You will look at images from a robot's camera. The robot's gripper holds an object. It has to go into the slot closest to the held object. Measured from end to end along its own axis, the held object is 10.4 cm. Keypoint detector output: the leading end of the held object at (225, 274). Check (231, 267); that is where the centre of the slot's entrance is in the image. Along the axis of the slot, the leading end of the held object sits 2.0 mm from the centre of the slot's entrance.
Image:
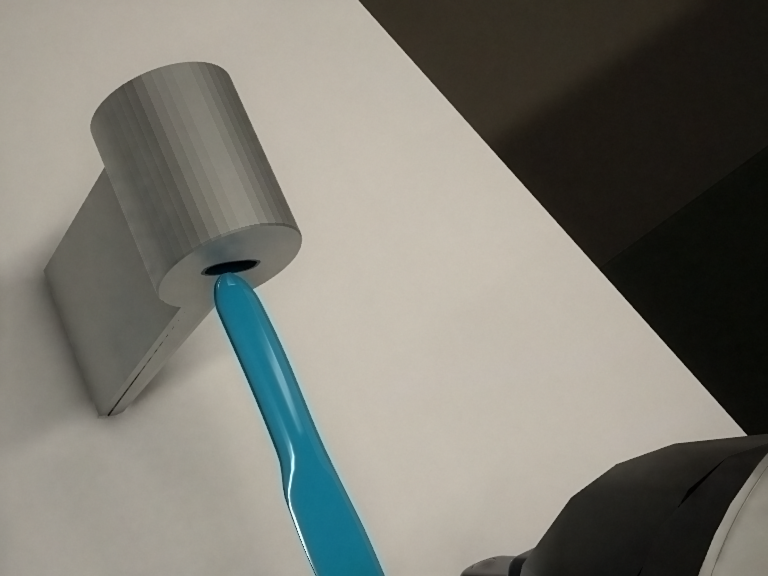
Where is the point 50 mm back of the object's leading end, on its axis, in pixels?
(310, 472)
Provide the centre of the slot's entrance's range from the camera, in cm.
37.9 cm
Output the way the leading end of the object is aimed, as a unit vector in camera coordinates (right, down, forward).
[-0.40, -0.88, 0.23]
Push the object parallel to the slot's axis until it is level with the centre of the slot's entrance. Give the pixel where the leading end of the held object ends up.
(221, 267)
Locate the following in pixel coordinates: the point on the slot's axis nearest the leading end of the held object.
(234, 274)
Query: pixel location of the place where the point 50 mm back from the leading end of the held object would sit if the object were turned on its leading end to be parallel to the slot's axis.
(307, 467)
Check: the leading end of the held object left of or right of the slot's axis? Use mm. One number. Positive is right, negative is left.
-1.9
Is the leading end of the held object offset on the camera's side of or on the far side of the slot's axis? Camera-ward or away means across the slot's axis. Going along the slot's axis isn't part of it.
camera's side
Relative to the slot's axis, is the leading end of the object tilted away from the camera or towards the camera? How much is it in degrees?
towards, 7°
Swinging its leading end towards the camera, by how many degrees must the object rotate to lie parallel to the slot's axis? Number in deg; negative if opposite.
-7
